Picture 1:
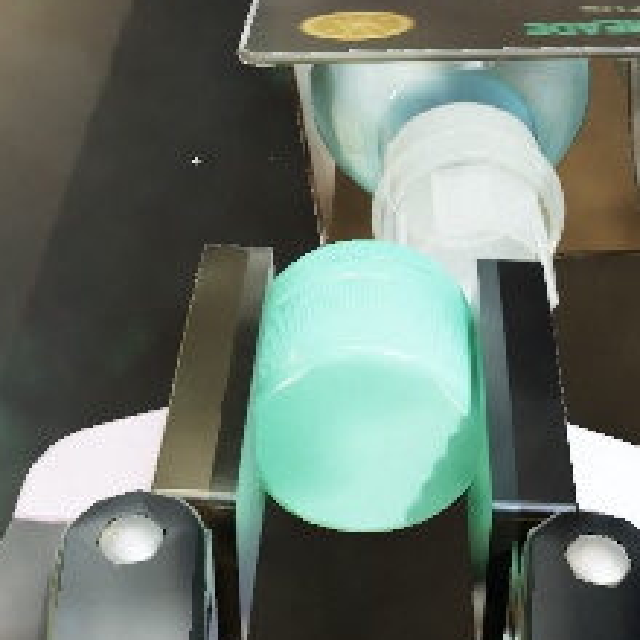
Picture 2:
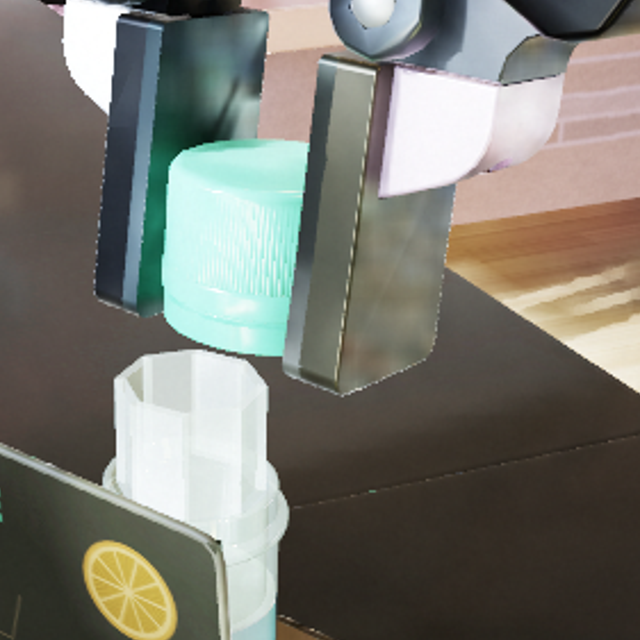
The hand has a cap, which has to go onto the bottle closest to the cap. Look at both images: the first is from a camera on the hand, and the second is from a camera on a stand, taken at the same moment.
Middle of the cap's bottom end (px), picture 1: [366, 330]
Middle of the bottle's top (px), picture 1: [478, 288]
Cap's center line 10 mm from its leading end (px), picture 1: [365, 386]
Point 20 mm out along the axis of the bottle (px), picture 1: [492, 381]
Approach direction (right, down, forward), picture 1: [0.01, -0.46, 0.89]
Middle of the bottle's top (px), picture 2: [190, 382]
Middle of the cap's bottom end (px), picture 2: [263, 316]
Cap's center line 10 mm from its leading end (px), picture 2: [268, 240]
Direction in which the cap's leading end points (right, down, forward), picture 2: [-0.01, 0.96, 0.29]
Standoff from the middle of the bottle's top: 14.9 mm
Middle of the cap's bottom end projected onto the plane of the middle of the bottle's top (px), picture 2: [262, 423]
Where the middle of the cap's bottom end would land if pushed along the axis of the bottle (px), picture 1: [366, 265]

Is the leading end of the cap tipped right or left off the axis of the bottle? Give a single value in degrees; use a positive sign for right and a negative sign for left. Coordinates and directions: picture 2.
-2

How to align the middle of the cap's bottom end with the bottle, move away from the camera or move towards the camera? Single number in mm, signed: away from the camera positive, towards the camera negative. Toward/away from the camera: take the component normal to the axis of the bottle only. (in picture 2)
11.0

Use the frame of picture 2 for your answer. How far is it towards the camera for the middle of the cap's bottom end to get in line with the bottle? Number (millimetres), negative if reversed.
-11.0

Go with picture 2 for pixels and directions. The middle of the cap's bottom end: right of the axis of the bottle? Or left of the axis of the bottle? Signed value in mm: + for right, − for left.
9.3

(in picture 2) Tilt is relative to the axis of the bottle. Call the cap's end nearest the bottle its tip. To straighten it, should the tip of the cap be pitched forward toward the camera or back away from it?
The tip should be pitched back away from the camera.
